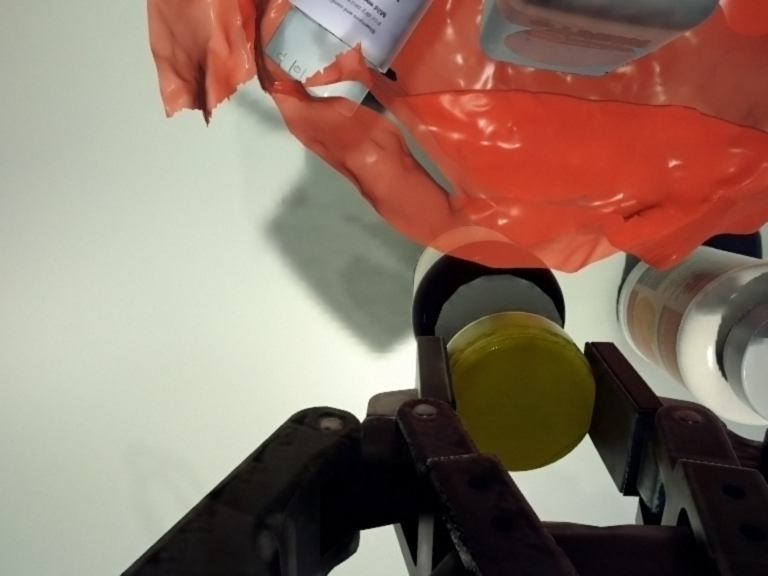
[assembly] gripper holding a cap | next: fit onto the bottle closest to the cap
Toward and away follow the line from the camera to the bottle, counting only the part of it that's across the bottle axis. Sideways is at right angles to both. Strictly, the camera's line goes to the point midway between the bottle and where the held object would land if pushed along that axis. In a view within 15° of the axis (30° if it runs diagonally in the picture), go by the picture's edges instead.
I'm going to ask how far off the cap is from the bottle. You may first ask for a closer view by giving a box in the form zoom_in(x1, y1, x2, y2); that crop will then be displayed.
zoom_in(320, 190, 640, 510)
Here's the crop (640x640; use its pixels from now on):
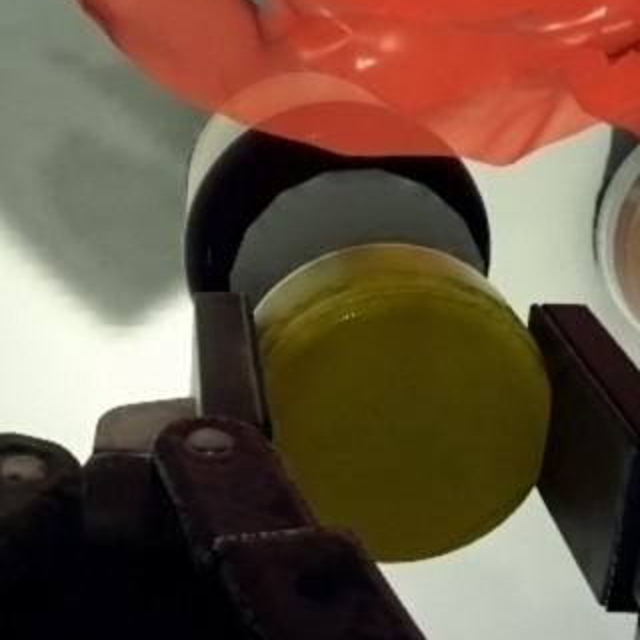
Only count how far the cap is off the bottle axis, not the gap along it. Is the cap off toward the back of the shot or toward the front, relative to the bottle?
Toward the back
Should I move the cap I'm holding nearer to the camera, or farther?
I should move it nearer.
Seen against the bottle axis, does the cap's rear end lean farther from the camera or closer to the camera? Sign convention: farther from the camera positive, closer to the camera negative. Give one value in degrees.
+11
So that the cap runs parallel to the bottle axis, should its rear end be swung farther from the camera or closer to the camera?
closer
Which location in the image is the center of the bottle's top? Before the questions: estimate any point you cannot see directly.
[357, 295]
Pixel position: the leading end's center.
[378, 378]
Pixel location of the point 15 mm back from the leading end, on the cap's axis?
[398, 436]
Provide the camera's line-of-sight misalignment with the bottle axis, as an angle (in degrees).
16°
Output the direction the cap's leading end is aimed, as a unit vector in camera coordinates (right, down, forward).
[0.02, -0.35, 0.94]
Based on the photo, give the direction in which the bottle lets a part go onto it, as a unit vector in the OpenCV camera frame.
[0.05, -0.17, 0.98]
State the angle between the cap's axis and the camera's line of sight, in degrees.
30°
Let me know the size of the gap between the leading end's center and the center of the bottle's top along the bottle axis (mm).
8.1 mm
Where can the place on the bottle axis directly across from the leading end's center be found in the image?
[364, 310]
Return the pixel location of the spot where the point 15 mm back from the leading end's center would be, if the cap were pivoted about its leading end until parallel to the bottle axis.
[395, 415]
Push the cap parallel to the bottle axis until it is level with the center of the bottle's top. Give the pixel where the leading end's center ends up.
[370, 360]
